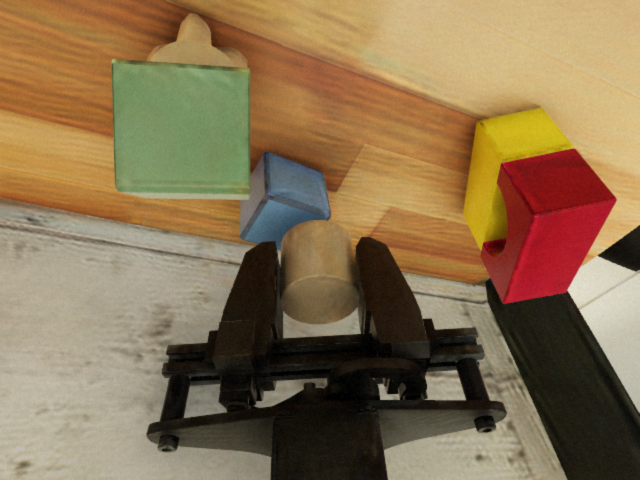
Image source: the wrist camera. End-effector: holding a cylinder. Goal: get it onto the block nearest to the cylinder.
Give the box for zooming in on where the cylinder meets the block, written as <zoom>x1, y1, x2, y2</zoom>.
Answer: <zoom>150, 100, 440, 390</zoom>
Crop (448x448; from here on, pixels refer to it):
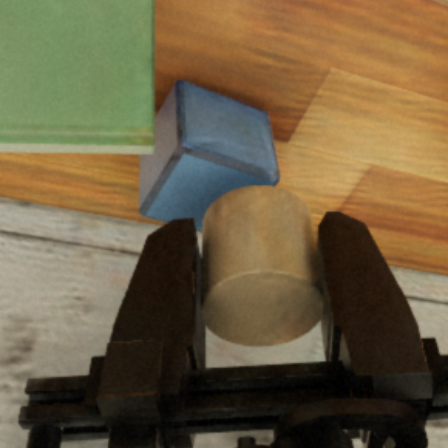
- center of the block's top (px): (209, 198)
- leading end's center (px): (257, 224)
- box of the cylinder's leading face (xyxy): [202, 183, 312, 261]
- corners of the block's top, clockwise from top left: (179, 146), (282, 178), (234, 242), (137, 217)
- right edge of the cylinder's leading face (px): (312, 221)
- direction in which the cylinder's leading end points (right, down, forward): [-0.05, -0.70, 0.71]
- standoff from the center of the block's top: 10 mm
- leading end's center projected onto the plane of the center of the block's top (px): (253, 197)
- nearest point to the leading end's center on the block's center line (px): (211, 226)
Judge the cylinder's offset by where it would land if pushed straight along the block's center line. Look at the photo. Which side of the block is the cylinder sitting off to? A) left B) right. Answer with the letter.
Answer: B
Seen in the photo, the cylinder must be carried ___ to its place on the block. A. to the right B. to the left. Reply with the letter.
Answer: B
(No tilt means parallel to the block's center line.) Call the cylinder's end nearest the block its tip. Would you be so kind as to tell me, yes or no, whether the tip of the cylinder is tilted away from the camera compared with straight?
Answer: Yes
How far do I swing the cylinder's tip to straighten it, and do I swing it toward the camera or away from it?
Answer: 5°, toward the camera
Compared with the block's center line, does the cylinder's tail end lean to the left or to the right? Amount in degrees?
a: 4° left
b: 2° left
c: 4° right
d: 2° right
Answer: a
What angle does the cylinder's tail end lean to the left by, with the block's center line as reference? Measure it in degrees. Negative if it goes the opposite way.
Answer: 4
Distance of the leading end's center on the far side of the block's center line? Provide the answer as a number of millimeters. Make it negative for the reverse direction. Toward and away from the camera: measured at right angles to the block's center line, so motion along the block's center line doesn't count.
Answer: 2
